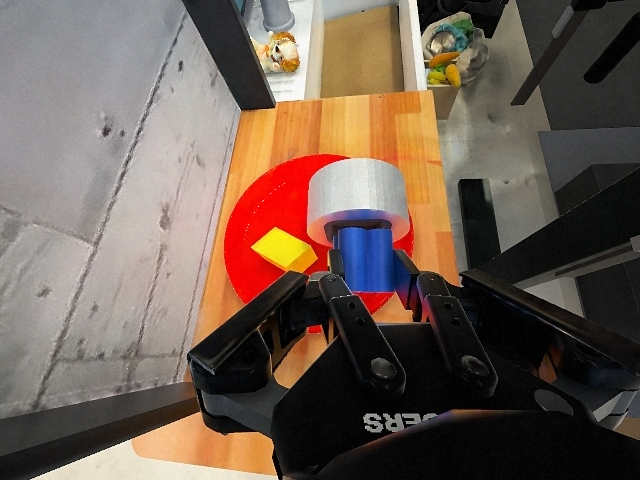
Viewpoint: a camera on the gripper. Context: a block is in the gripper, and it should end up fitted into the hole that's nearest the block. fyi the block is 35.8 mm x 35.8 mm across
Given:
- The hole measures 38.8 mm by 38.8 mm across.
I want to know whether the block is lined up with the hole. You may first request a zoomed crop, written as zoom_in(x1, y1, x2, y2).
zoom_in(280, 190, 430, 340)
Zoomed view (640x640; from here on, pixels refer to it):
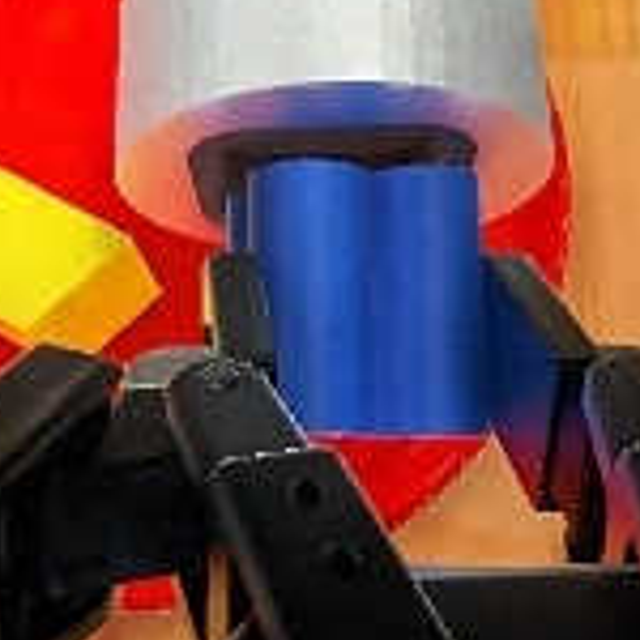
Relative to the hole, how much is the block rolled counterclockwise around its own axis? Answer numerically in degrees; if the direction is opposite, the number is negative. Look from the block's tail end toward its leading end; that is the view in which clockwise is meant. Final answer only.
-15.1
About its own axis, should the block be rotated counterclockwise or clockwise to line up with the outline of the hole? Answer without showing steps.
counterclockwise
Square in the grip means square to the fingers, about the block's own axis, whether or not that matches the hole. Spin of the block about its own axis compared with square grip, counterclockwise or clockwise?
clockwise
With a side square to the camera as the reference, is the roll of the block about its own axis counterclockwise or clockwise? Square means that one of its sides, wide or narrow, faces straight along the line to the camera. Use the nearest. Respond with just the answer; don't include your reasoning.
clockwise
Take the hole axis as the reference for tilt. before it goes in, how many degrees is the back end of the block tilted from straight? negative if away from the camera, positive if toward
-9.4°
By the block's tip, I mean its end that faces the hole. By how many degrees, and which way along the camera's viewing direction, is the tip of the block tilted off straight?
9.4° toward the camera
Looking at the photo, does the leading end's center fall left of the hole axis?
no
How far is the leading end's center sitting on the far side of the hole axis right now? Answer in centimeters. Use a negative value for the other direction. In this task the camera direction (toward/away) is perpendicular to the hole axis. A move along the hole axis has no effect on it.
-0.91
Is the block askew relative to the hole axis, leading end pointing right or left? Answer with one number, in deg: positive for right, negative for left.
0.9
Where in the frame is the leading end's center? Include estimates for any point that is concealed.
(346, 189)
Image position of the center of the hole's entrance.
(329, 184)
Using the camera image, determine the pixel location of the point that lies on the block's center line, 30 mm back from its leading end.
(351, 377)
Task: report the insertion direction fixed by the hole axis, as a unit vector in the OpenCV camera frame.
[0.02, -0.93, 0.36]
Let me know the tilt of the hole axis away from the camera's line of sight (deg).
67.5°
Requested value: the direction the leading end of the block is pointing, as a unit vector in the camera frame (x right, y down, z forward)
[0.01, -0.98, 0.20]
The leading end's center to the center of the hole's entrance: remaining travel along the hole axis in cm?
0.47 cm
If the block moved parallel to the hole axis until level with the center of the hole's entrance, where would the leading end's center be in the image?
(345, 162)
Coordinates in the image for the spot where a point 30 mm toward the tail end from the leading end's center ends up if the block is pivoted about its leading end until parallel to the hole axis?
(354, 372)
